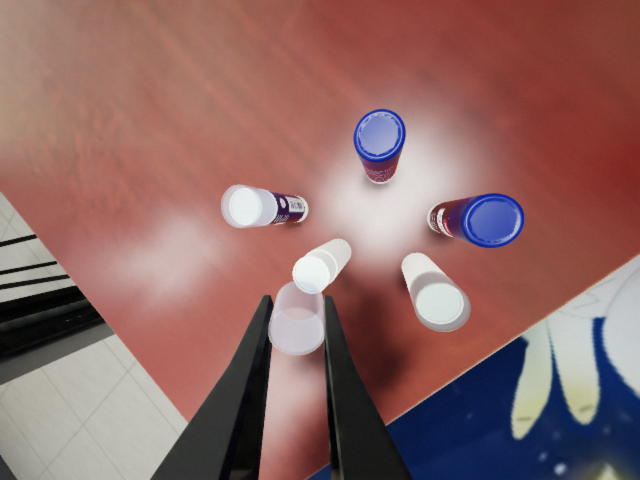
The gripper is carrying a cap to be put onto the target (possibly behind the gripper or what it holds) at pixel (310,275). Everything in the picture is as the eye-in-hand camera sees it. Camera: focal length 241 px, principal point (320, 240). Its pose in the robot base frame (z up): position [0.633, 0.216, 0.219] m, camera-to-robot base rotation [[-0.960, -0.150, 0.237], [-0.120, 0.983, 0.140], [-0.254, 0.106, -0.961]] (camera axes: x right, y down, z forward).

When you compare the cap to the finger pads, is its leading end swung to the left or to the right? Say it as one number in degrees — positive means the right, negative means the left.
0

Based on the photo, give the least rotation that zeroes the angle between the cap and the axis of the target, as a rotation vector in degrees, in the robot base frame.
[9, 17, 0]

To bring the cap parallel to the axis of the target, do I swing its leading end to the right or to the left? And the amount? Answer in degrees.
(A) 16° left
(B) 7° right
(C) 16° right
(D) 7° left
C

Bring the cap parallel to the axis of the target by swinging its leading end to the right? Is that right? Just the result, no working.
Yes

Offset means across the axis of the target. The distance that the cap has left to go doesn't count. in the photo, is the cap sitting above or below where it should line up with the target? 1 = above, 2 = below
2

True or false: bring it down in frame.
False

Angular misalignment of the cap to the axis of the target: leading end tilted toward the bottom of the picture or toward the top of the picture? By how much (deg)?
11° up

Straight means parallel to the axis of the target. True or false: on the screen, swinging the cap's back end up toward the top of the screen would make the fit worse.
False

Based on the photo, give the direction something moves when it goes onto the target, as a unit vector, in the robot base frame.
[0.00, 0.00, -1.00]

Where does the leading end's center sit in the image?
(299, 301)

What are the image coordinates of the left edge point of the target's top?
(292, 273)

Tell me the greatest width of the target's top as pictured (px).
39

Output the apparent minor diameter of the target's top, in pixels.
36

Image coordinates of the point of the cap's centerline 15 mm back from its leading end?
(298, 319)

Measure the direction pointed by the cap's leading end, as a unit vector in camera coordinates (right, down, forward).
[-0.02, -0.30, 0.95]

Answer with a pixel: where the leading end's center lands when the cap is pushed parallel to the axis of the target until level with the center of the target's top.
(307, 293)

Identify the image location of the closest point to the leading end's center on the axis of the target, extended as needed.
(302, 281)

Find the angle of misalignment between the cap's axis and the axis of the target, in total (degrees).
20

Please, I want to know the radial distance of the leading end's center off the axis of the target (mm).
11.1
